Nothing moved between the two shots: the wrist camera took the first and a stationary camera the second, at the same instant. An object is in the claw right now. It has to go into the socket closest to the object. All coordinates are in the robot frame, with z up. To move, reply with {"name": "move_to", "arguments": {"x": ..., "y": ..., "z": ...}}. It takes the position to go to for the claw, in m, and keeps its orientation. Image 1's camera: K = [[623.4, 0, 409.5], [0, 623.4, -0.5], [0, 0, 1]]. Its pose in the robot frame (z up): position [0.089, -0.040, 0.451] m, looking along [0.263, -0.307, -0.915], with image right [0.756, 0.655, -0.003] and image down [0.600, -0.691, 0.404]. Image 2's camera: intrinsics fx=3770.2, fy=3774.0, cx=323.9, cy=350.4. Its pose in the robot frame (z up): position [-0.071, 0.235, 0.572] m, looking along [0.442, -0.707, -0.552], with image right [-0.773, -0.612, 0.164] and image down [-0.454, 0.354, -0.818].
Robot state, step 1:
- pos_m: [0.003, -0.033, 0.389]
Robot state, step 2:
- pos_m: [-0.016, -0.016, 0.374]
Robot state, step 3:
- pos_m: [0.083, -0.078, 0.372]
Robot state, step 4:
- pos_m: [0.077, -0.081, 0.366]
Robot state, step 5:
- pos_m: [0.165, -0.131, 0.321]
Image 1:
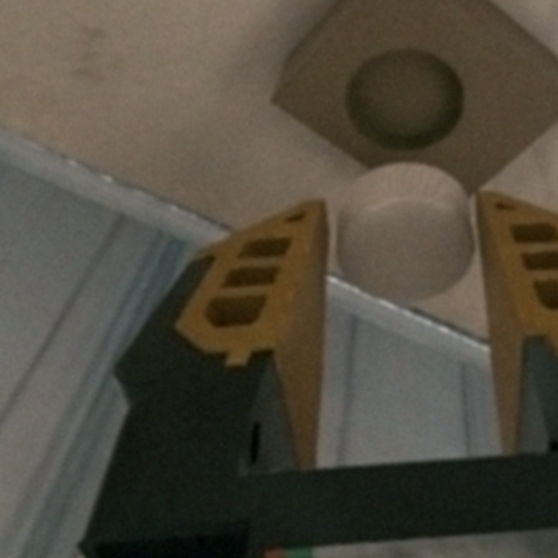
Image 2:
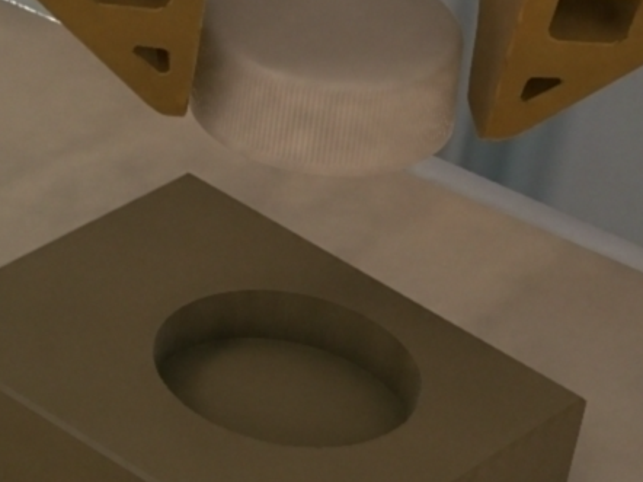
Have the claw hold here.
{"name": "move_to", "arguments": {"x": 0.165, "y": -0.131, "z": 0.321}}
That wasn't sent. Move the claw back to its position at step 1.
{"name": "move_to", "arguments": {"x": 0.003, "y": -0.033, "z": 0.389}}
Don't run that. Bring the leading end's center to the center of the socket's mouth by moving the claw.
{"name": "move_to", "arguments": {"x": 0.155, "y": -0.119, "z": 0.290}}
